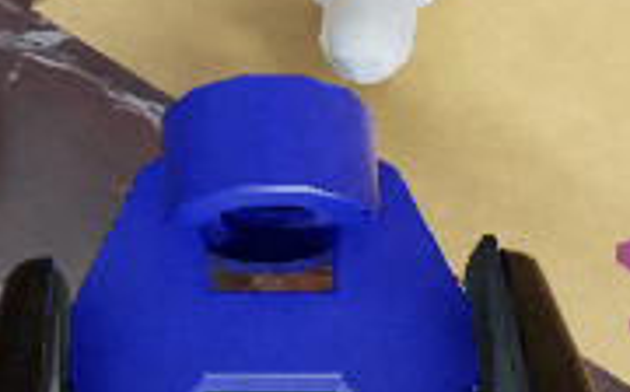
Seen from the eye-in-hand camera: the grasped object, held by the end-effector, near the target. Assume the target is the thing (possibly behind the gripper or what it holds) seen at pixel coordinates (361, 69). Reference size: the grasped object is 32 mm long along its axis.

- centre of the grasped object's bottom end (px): (267,122)
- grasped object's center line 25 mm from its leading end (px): (271,359)
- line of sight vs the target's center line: 55°
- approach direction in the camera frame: [0.16, -0.87, 0.47]
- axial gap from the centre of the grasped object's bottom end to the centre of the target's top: 6 mm
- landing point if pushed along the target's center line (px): (275,77)
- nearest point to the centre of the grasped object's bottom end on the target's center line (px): (354,116)
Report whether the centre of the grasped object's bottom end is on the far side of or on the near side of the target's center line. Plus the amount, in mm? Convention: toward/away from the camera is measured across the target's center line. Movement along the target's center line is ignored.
far side, 4 mm
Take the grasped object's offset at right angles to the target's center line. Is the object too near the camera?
No
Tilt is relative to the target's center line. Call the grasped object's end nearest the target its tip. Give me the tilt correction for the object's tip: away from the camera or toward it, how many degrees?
Away from the camera, 4°
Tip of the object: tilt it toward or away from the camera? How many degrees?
Away, 4°
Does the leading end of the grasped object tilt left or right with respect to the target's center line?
left
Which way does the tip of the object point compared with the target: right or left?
Left
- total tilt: 11°
